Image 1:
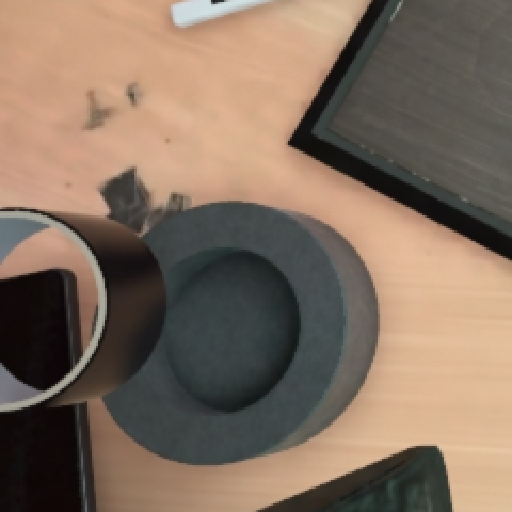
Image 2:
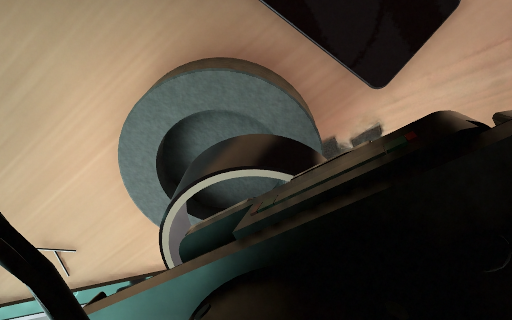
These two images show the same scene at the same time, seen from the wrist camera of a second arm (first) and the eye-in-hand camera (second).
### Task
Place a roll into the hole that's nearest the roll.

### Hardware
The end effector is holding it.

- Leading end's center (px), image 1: (71, 307)
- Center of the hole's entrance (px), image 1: (218, 330)
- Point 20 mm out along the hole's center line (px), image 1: (186, 331)
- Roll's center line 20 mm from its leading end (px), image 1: (28, 309)
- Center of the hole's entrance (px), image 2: (221, 171)
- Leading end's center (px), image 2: (261, 211)
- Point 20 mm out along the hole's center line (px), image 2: (218, 188)
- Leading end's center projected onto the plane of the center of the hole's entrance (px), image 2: (261, 159)
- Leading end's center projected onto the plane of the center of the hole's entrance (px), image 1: (172, 309)
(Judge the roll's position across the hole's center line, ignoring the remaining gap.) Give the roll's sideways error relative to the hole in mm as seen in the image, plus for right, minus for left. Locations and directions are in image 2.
+24.7 mm
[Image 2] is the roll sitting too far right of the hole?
yes
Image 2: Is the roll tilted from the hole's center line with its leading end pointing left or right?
Right
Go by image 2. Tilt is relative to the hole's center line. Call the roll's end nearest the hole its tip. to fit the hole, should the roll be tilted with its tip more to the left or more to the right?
left
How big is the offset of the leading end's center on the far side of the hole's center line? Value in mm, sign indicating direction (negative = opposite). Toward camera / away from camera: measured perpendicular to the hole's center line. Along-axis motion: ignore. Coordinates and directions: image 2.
-11.8
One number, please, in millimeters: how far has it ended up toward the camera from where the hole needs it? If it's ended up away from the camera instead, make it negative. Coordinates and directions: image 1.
-25.3 mm
